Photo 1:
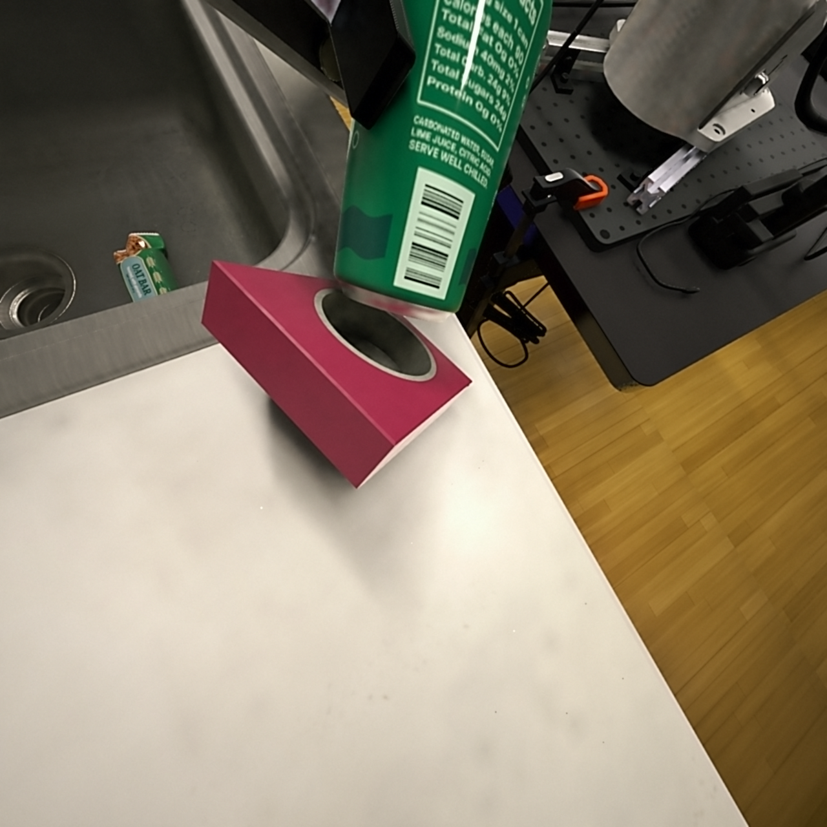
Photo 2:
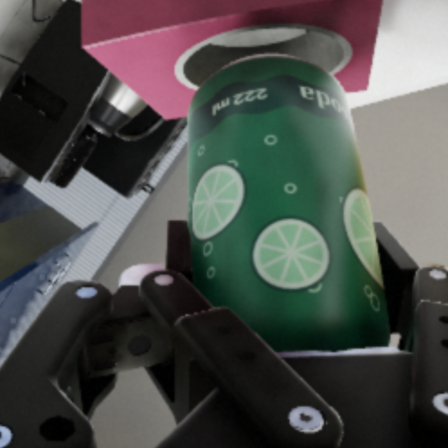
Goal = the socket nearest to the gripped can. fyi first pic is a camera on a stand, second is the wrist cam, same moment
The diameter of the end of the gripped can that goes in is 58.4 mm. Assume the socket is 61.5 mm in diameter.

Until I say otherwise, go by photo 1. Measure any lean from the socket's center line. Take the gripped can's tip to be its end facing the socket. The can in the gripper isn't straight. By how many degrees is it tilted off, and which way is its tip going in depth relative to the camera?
11°, tip toward the camera
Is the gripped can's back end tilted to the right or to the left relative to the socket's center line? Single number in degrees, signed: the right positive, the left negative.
-20
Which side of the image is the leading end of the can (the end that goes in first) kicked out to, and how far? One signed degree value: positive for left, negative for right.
-20°
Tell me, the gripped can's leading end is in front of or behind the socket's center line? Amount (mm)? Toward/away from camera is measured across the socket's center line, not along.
In front, 0.3 mm
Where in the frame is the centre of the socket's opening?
(381, 332)
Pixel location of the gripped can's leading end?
(395, 307)
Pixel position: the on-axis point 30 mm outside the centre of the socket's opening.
(415, 278)
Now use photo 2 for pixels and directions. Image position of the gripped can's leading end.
(266, 99)
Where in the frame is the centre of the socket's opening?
(263, 65)
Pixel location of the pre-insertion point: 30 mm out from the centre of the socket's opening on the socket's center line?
(273, 140)
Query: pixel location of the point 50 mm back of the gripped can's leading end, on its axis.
(279, 218)
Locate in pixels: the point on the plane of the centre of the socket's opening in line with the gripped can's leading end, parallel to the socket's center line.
(261, 64)
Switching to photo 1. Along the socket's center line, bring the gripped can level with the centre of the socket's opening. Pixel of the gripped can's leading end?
(380, 331)
